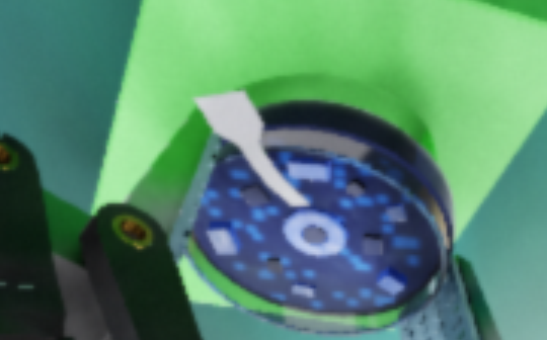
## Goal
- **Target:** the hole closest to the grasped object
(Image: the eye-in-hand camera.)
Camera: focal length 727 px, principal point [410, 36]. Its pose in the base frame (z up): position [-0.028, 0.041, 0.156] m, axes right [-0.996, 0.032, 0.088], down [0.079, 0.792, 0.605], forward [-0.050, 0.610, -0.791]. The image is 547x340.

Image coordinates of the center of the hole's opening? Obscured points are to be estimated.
[310, 170]
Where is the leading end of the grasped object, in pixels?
[328, 188]
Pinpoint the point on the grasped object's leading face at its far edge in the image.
[325, 265]
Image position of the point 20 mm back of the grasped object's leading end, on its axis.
[310, 250]
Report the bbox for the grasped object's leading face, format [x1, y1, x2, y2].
[214, 95, 445, 267]
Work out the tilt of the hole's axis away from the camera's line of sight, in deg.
47.6
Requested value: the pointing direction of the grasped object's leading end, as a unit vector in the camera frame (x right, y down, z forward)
[0.12, -0.54, 0.83]
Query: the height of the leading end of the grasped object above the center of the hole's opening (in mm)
7.9
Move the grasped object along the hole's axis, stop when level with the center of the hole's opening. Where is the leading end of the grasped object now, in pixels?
[328, 165]
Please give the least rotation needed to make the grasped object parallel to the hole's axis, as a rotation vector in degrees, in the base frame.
[-5, -12, 0]
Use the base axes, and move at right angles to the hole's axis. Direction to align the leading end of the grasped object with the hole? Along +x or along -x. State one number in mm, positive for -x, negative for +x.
-4.9
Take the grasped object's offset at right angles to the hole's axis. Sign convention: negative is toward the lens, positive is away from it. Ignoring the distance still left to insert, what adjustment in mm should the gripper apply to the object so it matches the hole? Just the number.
1.9
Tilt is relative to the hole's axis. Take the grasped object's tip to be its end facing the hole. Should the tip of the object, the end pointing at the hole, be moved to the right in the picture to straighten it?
No
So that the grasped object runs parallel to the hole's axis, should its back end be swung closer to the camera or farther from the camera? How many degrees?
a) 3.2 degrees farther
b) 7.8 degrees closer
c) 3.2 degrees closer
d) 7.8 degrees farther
a
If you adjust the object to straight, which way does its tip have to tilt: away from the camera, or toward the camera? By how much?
Toward the camera, 3.2 degrees
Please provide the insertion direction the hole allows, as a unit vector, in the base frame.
[0.00, 0.00, -1.00]
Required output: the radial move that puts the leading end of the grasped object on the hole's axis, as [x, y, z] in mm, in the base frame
[4.9, 1.3, 0.0]
